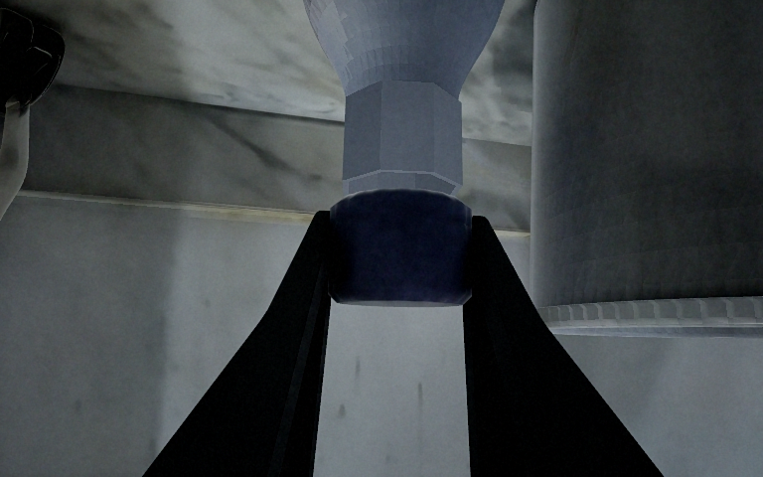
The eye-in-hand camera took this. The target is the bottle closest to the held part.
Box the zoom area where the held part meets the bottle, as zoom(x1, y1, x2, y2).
zoom(260, 130, 510, 380)
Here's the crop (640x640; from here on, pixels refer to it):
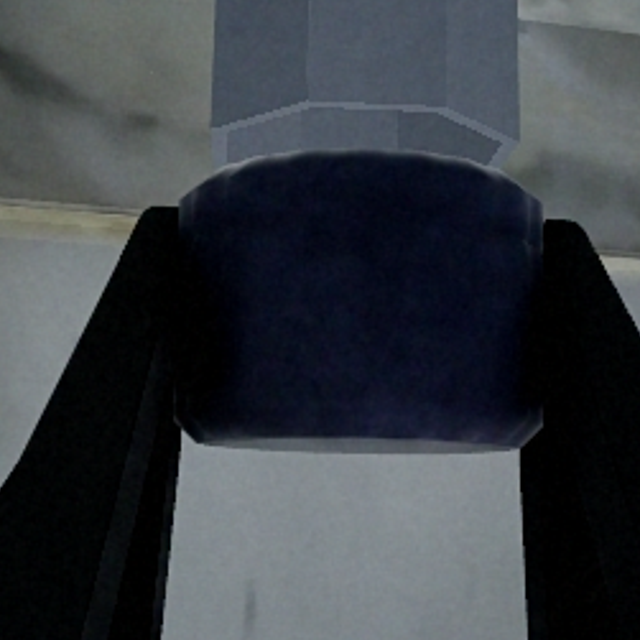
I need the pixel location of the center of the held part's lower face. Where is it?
(359,194)
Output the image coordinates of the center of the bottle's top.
(359,155)
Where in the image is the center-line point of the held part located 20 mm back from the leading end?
(357,403)
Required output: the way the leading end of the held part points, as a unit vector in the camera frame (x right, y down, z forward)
[0.02, -0.98, 0.19]
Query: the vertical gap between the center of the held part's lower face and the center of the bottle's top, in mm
2.5 mm
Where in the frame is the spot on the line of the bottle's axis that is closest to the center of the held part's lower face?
(359,181)
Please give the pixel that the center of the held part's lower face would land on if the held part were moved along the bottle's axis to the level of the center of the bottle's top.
(360,169)
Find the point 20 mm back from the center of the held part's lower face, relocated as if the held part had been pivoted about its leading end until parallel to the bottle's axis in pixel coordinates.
(356,402)
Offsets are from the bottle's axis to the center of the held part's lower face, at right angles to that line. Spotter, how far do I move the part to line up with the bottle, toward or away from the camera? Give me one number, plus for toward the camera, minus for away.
+4.3 mm
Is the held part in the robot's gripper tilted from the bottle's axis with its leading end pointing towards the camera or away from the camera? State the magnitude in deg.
towards, 1 degree
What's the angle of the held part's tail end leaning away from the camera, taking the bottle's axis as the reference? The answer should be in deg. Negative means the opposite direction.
1
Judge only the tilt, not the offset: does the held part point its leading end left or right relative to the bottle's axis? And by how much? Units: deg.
0 degrees
